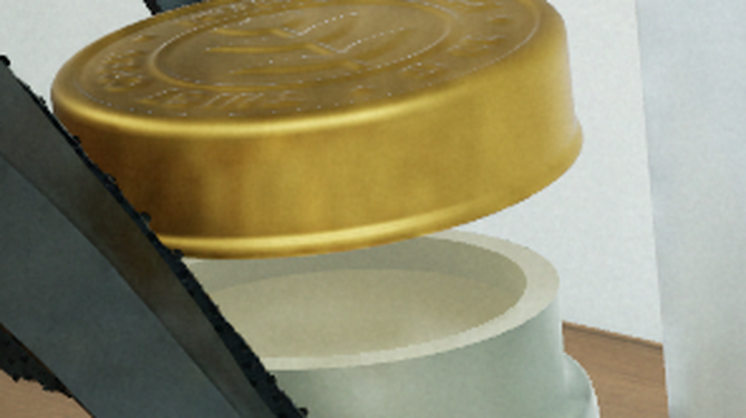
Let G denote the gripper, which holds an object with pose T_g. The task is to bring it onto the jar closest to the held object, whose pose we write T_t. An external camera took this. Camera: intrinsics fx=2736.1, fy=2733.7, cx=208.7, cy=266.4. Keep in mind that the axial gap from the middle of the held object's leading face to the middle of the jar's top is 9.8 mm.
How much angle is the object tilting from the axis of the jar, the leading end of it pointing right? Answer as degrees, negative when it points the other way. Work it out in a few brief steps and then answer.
Leading end at (321, 171)
10 mm back along its center line: (305, 46)
If it were straight, that would be at (311, 44)
The difference has a component of 6.4 px left
At about 13.22 px/mm, that's 6.4 / 13.22 = 0.5 mm
Its back end leans asin(0.5 / 10) = 3° that way, so its leading end points right
Final answer: 3
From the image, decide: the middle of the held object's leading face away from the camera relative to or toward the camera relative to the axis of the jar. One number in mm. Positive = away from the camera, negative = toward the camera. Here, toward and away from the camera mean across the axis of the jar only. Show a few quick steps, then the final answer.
Leading end at (321, 171), jar at (331, 291)
Gap along the axis ≈ 9.8 mm
Pushed straight on, it lands at (330, 292)
Its miss has a component of 0.5 px toward the camera
Scale that way ≈ 3.95 px/mm
Offset = 0.5 / 3.95 = 0.1 mm
Final answer: -0.1
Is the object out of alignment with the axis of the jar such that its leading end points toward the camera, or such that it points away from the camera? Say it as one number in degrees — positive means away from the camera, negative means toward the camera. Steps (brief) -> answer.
If it were straight, the object would be seen about 75° from end-on
It's seen about 72° from end-on
Its back end leans 75 - 72 = 3° toward the camera, so its leading end points away from the camera
Final answer: 3
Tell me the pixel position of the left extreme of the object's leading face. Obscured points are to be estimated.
(62, 203)
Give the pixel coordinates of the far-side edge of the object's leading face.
(315, 97)
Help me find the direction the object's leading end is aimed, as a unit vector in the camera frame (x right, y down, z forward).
[0.13, 0.93, 0.33]
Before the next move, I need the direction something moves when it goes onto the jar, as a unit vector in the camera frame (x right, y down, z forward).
[0.09, 0.95, 0.30]
